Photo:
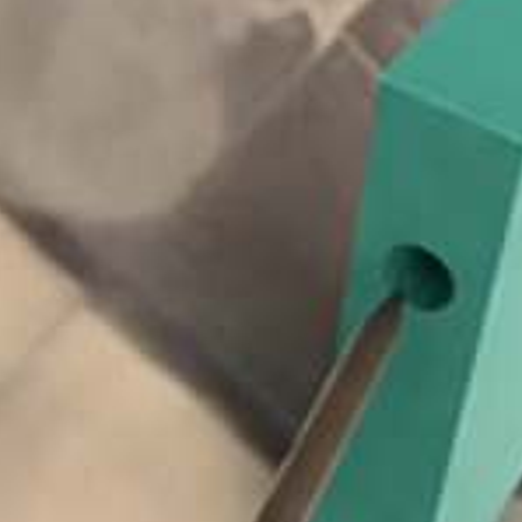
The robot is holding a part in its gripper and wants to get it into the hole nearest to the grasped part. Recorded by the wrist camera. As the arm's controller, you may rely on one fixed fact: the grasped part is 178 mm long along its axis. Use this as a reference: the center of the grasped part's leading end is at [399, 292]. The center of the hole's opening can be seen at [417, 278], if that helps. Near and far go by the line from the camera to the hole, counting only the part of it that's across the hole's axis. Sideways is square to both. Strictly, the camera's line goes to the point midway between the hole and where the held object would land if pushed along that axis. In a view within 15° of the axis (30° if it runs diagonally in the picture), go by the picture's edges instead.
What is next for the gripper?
Swing the part's tail end 6 deg left and 12 deg farther from the camera, pivoting on its leading end. Then guide it straight in.
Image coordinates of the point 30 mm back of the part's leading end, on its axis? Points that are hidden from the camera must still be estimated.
[314, 455]
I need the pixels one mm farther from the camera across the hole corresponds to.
6.1
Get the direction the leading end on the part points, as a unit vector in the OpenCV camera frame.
[0.18, -0.58, 0.80]
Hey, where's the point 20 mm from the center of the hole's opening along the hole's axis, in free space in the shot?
[330, 389]
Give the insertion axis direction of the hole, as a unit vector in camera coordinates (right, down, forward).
[0.38, -0.63, 0.68]
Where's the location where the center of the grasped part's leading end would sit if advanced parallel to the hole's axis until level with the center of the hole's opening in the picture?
[414, 273]
